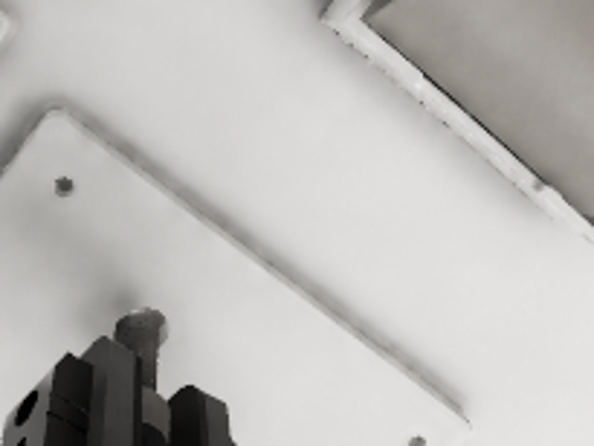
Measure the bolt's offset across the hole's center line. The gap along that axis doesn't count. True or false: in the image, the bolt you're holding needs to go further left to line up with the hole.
False
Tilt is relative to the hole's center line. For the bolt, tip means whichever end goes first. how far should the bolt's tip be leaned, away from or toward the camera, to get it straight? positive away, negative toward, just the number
+21°
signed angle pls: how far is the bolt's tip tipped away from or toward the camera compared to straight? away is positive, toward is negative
-21°
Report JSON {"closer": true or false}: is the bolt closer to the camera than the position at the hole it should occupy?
{"closer": true}
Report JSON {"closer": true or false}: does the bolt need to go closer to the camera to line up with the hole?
{"closer": false}
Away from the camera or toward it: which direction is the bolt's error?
Toward the camera.
